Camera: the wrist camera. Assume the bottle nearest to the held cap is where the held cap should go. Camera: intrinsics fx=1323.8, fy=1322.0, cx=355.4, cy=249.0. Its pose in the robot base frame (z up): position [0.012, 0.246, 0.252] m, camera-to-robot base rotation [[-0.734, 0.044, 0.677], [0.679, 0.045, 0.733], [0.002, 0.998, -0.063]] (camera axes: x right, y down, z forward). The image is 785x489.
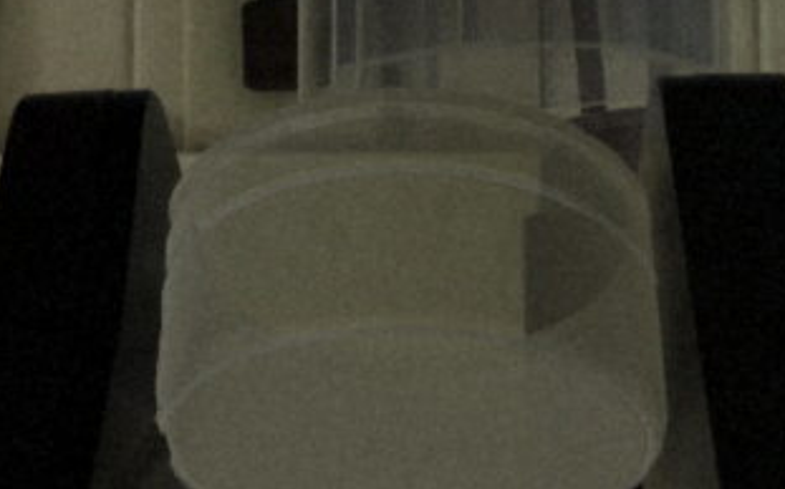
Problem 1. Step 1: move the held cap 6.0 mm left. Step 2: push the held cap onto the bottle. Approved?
No. That move goes the wrong way. Tilt the held cap's back end 31 degrees farther from the camera, pivoting on its leading end. Shift the held cap 6.0 mm right. Then push it straight on.
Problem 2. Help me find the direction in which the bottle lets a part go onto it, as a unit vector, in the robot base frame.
[0.00, 0.00, -1.00]
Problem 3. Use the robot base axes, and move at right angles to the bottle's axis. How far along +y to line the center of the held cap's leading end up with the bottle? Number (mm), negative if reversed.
+3.9
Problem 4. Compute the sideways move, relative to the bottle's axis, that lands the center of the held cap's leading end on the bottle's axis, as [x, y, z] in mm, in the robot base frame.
[-4.6, 3.9, 0.0]
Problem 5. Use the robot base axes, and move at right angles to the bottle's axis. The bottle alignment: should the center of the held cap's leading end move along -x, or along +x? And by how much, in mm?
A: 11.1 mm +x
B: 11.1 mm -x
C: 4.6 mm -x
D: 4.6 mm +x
C
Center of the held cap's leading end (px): (408, 247)
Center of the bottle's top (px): (512, 81)
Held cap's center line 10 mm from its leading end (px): (406, 402)
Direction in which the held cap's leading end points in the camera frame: [0.03, -0.82, 0.57]
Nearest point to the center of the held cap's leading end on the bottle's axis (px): (514, 246)
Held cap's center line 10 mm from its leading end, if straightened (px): (408, 422)
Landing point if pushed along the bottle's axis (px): (407, 82)
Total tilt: 31 degrees
